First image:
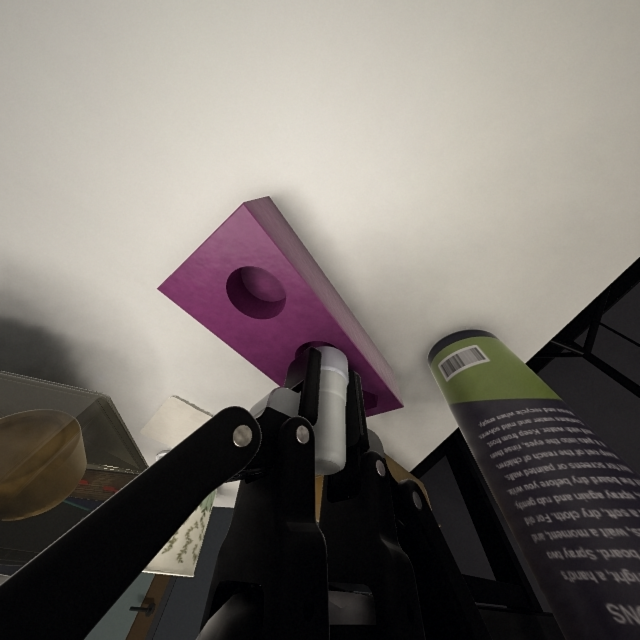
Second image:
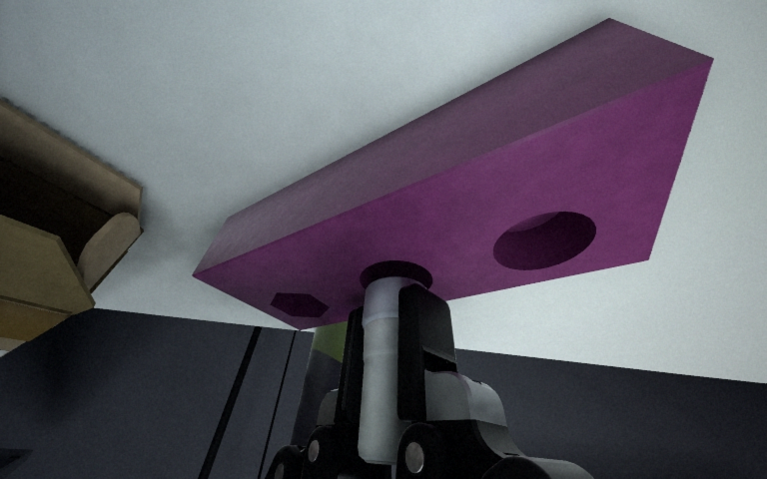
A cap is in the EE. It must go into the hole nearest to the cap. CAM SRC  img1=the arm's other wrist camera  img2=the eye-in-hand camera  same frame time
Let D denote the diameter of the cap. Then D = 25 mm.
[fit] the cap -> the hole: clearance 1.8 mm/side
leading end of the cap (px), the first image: (325, 361)
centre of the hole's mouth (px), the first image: (318, 358)
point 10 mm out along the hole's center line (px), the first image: (317, 372)
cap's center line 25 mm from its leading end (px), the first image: (323, 401)
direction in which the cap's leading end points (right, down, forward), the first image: [0.07, -0.60, 0.80]
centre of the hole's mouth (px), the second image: (395, 281)
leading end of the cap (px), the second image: (396, 293)
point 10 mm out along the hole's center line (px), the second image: (395, 305)
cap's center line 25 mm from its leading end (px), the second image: (395, 359)
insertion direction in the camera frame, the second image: [0.05, -0.76, 0.65]
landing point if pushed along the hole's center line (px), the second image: (397, 287)
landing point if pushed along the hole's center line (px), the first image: (325, 358)
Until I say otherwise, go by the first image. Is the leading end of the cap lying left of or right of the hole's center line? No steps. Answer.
right
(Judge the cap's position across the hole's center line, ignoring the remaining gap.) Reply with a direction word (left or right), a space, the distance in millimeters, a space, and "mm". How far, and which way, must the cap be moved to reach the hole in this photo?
left 4.4 mm
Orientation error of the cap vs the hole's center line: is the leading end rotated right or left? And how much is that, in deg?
0°
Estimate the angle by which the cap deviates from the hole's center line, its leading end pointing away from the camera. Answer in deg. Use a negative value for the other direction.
-1
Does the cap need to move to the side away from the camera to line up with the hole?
Yes
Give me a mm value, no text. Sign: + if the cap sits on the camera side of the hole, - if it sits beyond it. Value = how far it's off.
1.2
